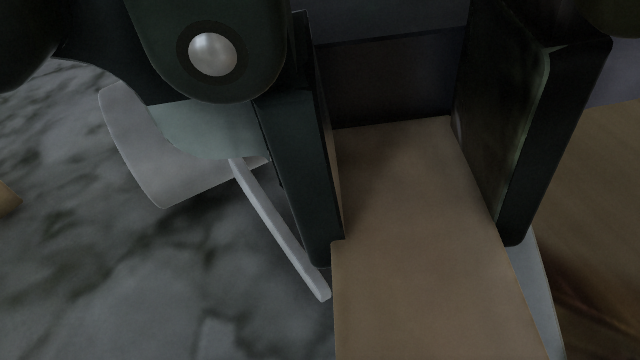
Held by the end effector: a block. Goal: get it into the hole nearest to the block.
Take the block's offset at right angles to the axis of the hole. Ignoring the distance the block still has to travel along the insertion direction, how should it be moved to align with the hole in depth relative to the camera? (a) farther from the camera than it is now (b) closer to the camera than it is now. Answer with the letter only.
a

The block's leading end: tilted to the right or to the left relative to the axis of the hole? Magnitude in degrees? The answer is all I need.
Left, 0.1°

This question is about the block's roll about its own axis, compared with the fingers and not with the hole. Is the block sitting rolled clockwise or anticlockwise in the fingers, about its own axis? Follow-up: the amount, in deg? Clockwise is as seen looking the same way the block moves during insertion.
0.0°

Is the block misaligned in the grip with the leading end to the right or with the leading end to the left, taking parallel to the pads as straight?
Right

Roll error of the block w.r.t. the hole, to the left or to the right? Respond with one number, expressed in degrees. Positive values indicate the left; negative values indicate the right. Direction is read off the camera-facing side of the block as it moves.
1.3

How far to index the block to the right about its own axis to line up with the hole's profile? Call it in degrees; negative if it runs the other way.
1.3

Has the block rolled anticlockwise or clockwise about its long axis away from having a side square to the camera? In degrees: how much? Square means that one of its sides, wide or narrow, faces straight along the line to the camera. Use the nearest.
Clockwise, 7.3°

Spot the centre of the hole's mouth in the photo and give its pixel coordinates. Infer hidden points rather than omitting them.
[388, 151]

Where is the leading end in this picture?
[387, 148]

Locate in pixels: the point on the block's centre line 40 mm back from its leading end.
[428, 346]

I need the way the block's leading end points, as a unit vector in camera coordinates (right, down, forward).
[-0.02, -0.74, 0.67]

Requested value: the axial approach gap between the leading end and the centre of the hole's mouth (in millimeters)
2.9 mm

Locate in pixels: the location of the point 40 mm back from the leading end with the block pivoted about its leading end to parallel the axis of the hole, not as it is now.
[428, 346]

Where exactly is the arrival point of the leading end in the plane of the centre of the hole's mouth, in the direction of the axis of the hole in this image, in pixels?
[385, 139]

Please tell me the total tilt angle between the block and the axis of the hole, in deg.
0.1°
